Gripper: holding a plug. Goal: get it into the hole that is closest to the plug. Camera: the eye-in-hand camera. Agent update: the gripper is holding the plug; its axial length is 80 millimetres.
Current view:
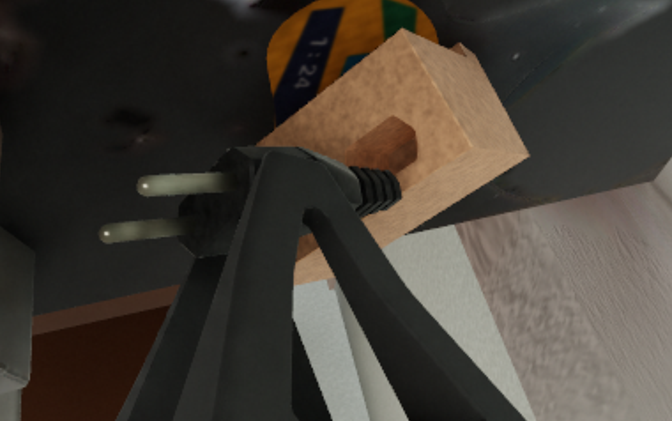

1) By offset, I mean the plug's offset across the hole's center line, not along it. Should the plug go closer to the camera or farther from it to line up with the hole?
Farther

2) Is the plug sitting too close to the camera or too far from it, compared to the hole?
Too close

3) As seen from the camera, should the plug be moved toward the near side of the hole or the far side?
far

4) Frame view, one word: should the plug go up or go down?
up

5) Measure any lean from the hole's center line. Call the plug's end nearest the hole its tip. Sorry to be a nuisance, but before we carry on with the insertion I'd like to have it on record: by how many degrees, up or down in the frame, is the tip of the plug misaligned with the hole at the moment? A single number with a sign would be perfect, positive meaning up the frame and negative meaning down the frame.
+4°

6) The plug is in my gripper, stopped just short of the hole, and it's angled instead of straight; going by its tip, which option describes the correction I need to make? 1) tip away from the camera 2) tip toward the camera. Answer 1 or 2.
1

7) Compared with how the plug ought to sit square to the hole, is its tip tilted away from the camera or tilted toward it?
Toward it
